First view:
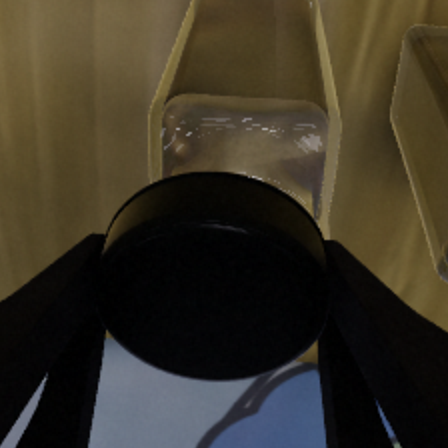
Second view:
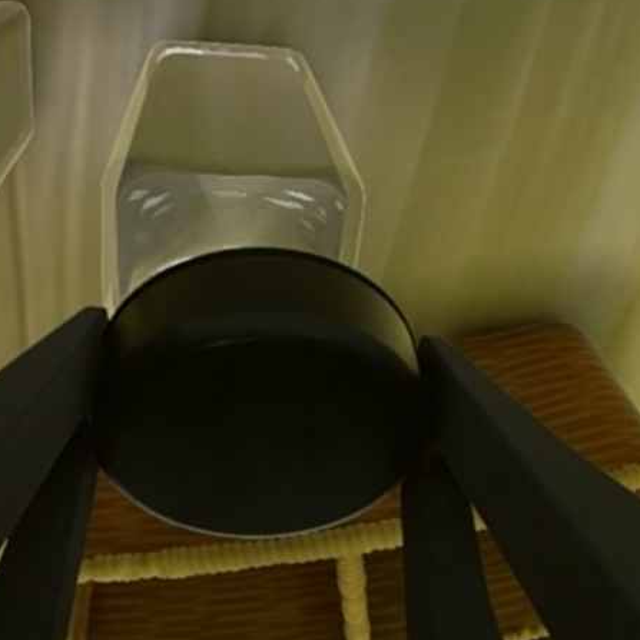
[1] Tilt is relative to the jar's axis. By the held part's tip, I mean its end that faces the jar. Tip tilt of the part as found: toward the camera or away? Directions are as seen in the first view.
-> As found, the tip is tilted 5° away from the camera.
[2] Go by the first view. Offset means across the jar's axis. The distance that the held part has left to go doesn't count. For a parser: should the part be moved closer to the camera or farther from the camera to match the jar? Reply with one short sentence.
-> It should be moved closer to the camera.
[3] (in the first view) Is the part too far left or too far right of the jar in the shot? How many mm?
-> Left, 4 mm
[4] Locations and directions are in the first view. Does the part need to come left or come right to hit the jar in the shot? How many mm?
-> Right, 4 mm
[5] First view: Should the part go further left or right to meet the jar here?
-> right
